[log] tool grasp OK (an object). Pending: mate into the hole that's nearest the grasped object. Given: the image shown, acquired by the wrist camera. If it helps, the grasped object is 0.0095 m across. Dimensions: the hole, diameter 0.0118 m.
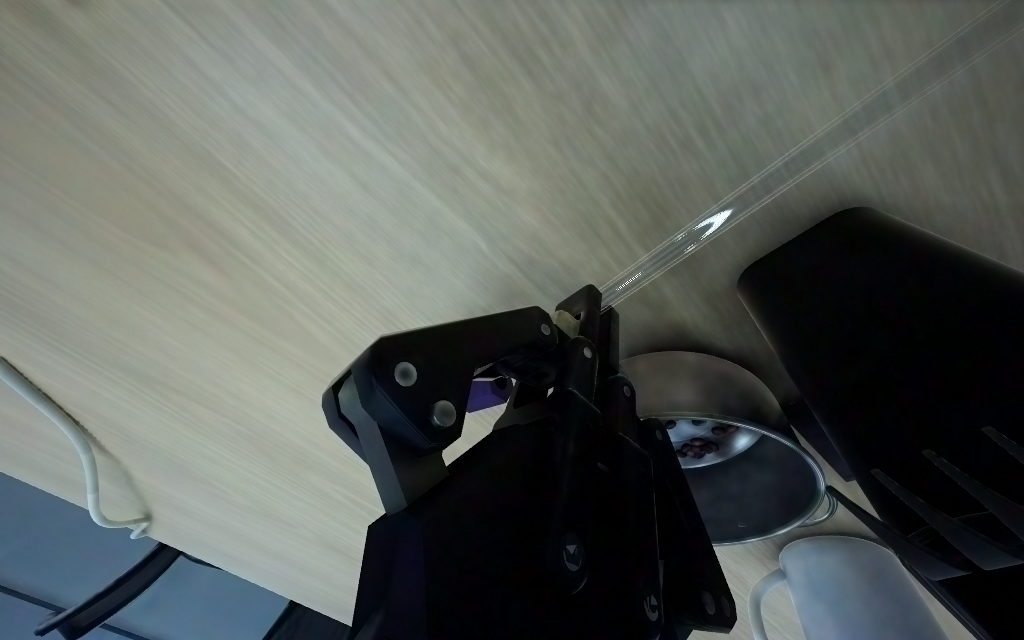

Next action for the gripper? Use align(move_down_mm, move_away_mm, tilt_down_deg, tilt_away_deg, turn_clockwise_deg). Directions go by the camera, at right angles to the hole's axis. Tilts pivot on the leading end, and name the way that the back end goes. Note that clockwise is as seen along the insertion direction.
align(3.9, -1.1, 14, 4, 0)
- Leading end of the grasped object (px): [502, 370]
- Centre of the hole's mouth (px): [500, 378]
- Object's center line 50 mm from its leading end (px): [578, 316]
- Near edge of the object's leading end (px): [497, 371]
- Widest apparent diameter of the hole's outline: 23 px
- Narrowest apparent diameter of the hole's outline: 12 px
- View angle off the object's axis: 55°
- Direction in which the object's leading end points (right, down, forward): [-0.69, 0.54, 0.47]
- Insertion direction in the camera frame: [-0.82, 0.33, 0.46]
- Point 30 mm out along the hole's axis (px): [551, 362]
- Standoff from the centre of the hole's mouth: 2.0 mm
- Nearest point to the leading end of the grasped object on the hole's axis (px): [503, 377]
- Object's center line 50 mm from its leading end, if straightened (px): [592, 340]
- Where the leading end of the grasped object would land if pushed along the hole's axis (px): [499, 371]
